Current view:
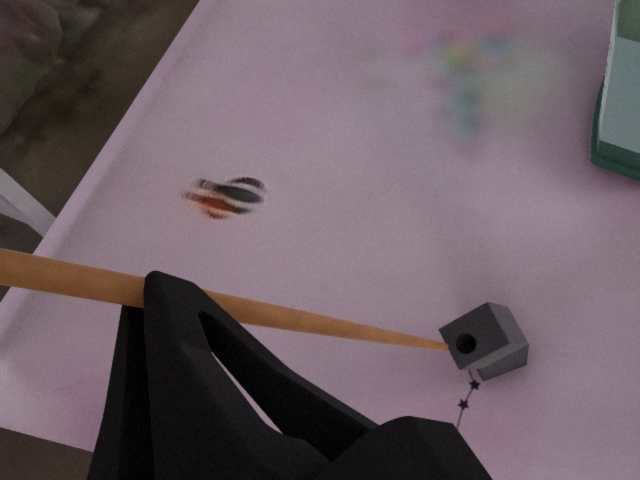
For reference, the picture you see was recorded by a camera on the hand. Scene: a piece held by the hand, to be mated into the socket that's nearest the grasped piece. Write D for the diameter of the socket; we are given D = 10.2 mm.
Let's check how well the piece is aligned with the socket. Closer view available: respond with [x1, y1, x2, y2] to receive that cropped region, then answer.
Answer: [400, 290, 500, 390]
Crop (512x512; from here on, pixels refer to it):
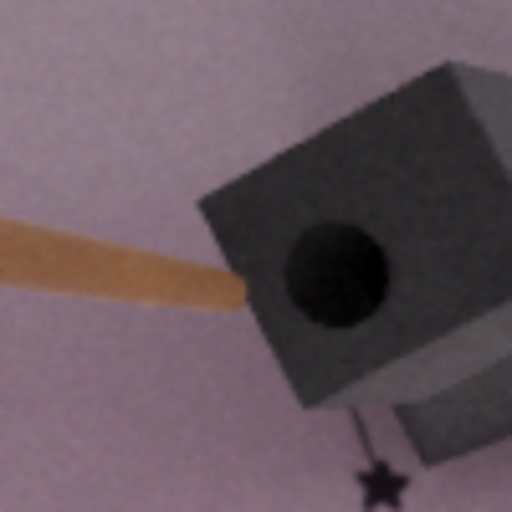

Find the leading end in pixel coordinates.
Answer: [231, 293]

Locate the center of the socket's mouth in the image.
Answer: [336, 274]

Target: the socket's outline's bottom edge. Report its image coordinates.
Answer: [336, 329]

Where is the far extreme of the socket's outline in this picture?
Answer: [283, 273]

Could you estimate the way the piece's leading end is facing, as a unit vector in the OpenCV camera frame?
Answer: [0.51, 0.20, 0.84]

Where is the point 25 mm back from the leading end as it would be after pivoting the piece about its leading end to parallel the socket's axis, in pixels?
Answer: [139, 291]

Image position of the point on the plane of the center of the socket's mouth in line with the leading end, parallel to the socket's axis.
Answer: [274, 294]

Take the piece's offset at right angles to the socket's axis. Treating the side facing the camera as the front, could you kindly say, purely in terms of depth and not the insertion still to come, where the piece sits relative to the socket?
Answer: Behind it

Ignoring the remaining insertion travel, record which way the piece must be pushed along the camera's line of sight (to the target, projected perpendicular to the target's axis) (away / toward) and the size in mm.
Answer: Toward, 6 mm

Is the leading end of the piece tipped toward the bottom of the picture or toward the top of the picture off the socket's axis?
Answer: down

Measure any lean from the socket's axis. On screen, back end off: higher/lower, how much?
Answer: Higher, 3°
